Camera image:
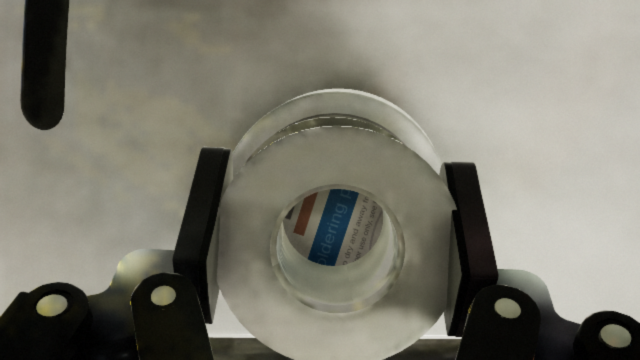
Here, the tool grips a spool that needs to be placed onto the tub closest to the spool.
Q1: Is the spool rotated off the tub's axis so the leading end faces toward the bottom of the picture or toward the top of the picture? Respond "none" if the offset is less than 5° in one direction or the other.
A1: none
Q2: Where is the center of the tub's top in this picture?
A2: (333, 213)
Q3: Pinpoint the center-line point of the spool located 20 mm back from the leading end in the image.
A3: (334, 231)
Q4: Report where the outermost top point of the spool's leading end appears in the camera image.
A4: (333, 114)
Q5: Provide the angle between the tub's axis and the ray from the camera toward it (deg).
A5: 10°
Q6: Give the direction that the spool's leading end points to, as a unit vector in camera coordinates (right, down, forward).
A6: [0.00, -0.10, 0.99]
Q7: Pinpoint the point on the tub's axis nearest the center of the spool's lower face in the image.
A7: (333, 218)
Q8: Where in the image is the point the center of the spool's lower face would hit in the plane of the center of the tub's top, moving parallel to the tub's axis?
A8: (332, 212)
